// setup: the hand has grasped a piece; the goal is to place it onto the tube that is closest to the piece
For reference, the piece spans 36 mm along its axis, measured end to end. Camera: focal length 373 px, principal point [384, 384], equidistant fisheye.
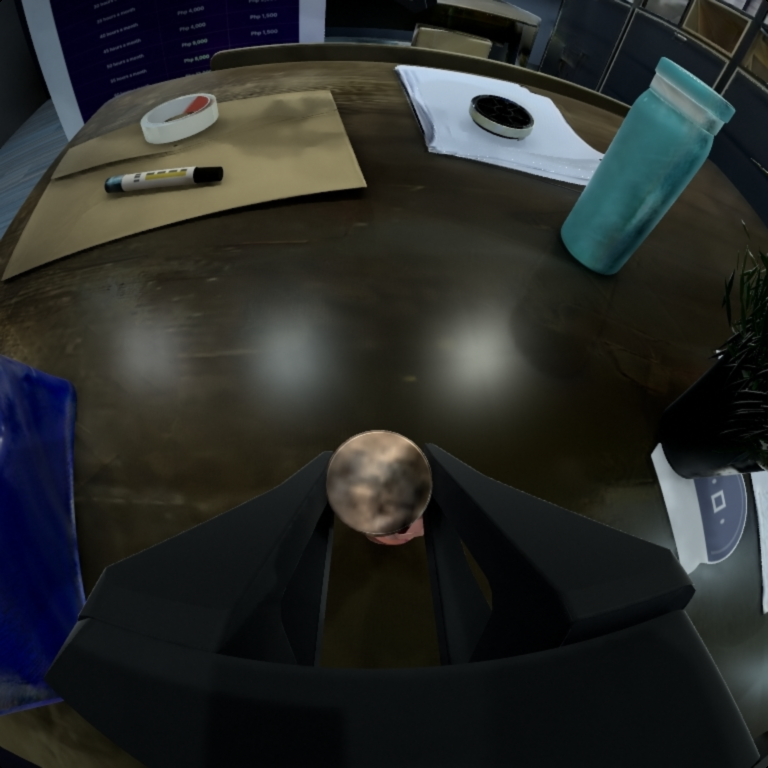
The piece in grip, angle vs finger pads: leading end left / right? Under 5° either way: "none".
none
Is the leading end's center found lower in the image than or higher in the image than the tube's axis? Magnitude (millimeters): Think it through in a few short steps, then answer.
Leading end at [378, 498], tube at [406, 509]
Gap along the axis ≈ 3.9 mm
Pushed straight on, it lands at [377, 499]
Its miss has a component of 10.1 px toward the top of the picture
Scale that way ≈ 2.88 px/mm
Offset = 10.1 / 2.88 = 3.5 mm
=> Higher, 3.5 mm
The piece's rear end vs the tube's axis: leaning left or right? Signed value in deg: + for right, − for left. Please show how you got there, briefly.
Leading end at [378, 498]
30 mm back along its center line: [378, 484]
If it were straight, that would be at [389, 485]
The difference has a component of 10.4 px left
At about 3.95 px/mm, that's 10.4 / 3.95 = 2.6 mm
Its rear end leans asin(2.6 / 30) = 5° that way, so its leading end points right
=> -5
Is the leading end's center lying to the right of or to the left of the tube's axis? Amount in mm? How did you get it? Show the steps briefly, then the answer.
Leading end at [378, 498], tube at [406, 509]
Gap along the axis ≈ 3.9 mm
Pushed straight on, it lands at [377, 499]
Its miss has a component of 29.4 px left
Scale that way ≈ 2.92 px/mm
Offset = 29.4 / 2.92 = 10.1 mm
=> Left, 10.1 mm
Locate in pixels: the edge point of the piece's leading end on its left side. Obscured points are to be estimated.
[338, 497]
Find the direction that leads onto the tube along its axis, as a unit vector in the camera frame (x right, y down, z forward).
[-0.11, 0.40, 0.91]
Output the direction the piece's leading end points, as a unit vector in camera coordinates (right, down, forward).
[-0.02, 0.41, 0.91]
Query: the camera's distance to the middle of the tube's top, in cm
13.0 cm
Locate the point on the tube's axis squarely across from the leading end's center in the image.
[408, 508]
